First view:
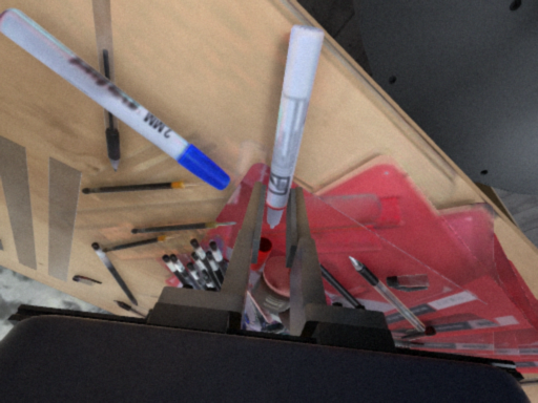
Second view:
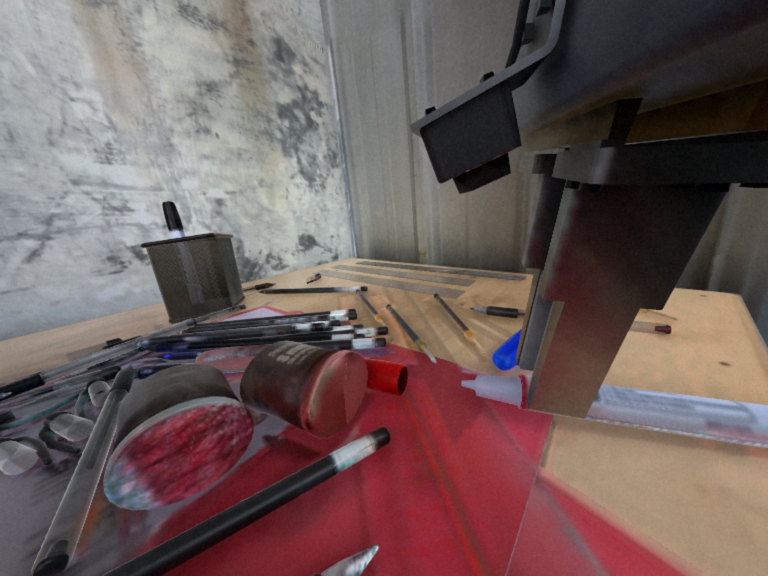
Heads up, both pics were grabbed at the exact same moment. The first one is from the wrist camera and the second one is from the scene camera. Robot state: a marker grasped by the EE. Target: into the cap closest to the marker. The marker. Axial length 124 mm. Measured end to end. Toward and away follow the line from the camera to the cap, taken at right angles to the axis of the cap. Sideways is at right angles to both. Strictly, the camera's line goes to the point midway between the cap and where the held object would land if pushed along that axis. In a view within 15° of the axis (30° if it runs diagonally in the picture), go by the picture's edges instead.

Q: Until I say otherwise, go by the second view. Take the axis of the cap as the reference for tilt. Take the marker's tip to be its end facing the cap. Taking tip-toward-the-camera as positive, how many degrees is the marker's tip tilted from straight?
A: 9 degrees

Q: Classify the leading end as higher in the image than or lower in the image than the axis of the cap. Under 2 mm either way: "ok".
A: Higher

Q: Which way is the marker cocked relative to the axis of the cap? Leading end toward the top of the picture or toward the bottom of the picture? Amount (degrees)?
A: Down, 3 deg

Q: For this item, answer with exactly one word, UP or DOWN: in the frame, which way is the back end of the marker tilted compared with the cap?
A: UP

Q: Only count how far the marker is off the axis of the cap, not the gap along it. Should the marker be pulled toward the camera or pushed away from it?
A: pushed

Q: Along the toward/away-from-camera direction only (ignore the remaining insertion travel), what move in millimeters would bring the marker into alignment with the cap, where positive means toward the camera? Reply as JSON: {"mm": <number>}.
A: {"mm": -3}
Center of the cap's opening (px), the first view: (263, 244)
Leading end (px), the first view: (271, 227)
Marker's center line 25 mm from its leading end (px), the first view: (276, 202)
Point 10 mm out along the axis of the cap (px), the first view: (266, 237)
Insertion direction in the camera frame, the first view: [-0.26, 0.68, 0.69]
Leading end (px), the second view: (461, 383)
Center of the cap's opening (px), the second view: (402, 380)
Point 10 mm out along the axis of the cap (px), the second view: (421, 383)
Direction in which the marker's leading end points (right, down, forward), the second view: [-0.96, -0.05, 0.28]
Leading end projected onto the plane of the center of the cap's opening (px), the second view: (402, 371)
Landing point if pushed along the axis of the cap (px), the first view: (262, 249)
